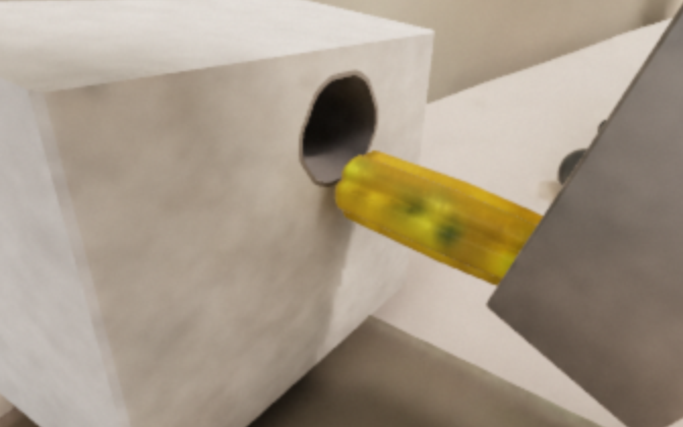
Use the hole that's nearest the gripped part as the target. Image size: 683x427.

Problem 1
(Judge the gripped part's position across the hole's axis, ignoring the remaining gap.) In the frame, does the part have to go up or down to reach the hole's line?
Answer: It has to go up in the frame.
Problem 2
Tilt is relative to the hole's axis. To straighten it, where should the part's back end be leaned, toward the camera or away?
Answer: It should be leaned away from the camera.
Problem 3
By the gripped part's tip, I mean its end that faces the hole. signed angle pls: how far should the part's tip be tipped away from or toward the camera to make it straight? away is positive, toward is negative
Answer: -8°
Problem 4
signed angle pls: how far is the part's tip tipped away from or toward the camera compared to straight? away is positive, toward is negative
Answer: +8°
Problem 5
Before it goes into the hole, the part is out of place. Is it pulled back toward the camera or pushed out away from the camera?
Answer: Pushed out
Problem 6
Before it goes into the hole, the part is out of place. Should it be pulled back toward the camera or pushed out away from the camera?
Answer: Pulled back
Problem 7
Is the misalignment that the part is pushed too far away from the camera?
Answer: Yes
